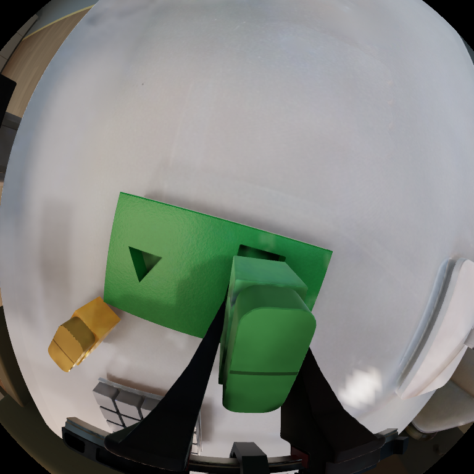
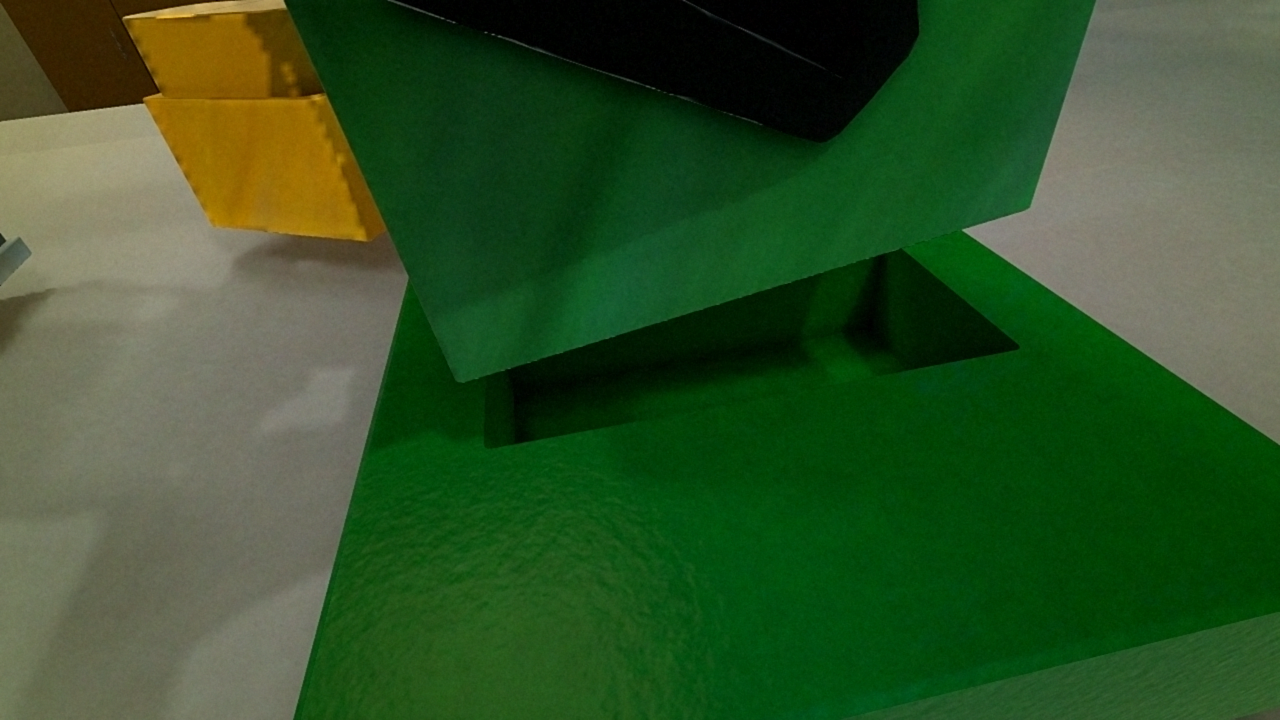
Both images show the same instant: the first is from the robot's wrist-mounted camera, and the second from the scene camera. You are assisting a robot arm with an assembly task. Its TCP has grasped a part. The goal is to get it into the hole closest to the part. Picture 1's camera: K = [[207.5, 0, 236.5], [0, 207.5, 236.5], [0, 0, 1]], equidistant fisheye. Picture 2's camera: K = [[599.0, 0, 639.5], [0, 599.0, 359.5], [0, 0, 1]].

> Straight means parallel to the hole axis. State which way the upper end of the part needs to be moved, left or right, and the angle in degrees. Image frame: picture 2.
Right, 2 degrees

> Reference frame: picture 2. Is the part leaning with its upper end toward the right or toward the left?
Its upper end is leaning toward the left.
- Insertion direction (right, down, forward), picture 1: [0.00, -0.09, 1.00]
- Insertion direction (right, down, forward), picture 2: [0.08, 0.79, 0.60]
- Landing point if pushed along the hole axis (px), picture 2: [708, 327]
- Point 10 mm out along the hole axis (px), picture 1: [250, 300]
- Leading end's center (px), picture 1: [251, 306]
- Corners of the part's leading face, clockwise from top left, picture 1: [233, 255], [285, 261], [265, 346], [220, 342]

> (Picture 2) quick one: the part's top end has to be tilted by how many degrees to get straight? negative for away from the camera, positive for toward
-4°

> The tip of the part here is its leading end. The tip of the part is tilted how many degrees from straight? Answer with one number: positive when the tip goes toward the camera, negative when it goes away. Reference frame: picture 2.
-4°
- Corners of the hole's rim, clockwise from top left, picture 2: [488, 300], [885, 235], [1023, 348], [483, 450]
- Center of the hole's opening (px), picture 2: [724, 321]
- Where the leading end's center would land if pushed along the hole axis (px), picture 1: [249, 297]
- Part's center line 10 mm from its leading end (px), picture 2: [701, 140]
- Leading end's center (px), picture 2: [707, 224]
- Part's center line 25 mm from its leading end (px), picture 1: [255, 329]
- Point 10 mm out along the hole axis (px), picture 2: [724, 254]

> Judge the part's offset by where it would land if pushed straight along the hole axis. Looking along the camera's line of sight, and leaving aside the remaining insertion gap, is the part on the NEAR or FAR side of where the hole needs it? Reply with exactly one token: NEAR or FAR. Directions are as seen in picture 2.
NEAR

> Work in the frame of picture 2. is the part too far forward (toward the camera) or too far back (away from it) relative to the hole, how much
too far forward, 1.3 mm

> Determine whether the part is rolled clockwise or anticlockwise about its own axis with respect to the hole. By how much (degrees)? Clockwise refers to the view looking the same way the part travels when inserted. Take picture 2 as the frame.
7° anticlockwise

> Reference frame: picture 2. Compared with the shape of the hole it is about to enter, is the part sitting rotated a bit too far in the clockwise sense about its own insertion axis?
No
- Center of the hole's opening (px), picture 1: [249, 294]
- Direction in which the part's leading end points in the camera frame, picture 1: [-0.03, -0.16, 0.99]
